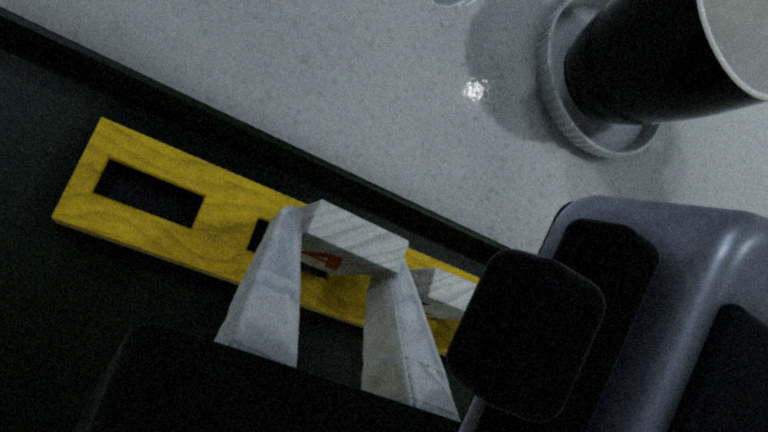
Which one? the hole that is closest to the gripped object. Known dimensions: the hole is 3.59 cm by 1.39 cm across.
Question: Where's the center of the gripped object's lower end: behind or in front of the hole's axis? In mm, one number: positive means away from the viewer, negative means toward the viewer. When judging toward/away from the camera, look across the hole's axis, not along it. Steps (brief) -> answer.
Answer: Leading end at (303, 247), hole at (293, 249)
Gap along the axis ≈ 4.3 mm
Pushed straight in, it lands at (300, 247)
Its miss has a component of 6.8 px away from the viewer
Scale that way ≈ 2.33 px/mm
Offset = 6.8 / 2.33 = 2.9 mm
Final answer: 2.9
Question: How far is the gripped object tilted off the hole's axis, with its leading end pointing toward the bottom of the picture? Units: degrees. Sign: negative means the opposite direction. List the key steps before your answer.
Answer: Leading end at (303, 247)
50 mm back along its center line: (353, 238)
If it were straight, that would be at (352, 236)
The difference has a component of 2.4 px toward the bottom of the picture
At about 3.08 px/mm, that's 2.4 / 3.08 = 0.8 mm
Its tail end leans asin(0.8 / 50) = 1° that way, so its leading end points toward the top of the picture
Final answer: -1
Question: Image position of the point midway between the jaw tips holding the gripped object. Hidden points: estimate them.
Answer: (338, 240)
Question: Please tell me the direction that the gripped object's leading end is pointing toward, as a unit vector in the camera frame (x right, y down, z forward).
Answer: [-0.46, 0.11, 0.88]
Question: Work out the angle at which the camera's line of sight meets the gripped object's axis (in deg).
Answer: 19
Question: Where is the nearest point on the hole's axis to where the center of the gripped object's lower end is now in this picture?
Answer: (296, 248)
